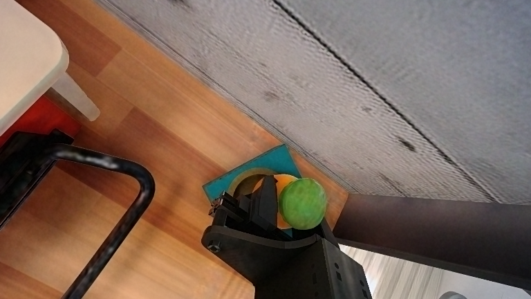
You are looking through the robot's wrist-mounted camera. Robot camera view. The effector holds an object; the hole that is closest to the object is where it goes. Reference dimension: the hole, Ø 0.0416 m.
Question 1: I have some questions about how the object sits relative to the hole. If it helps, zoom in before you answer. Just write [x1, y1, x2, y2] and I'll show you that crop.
[210, 140, 350, 280]
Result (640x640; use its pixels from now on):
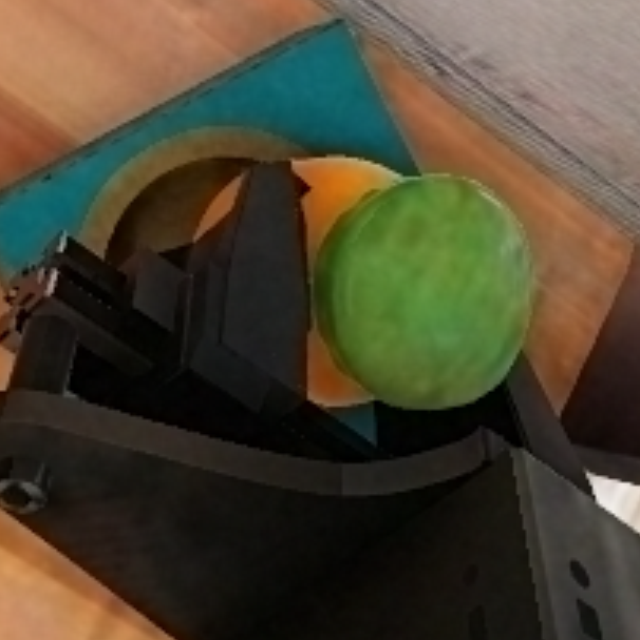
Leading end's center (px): (290, 272)
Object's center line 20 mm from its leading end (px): (354, 281)
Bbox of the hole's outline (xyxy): [100, 156, 345, 417]
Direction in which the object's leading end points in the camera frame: [-0.45, 0.09, 0.89]
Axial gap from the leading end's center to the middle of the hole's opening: 2.0 mm
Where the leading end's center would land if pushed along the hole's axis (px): (285, 272)
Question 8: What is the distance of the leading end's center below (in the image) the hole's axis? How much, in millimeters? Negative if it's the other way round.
-3.7
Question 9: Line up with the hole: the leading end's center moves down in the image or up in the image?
Down
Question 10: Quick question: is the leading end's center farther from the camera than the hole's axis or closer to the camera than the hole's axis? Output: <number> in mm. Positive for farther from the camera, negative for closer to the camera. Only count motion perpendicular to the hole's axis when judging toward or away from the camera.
9.7
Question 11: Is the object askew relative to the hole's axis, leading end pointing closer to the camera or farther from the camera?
Closer
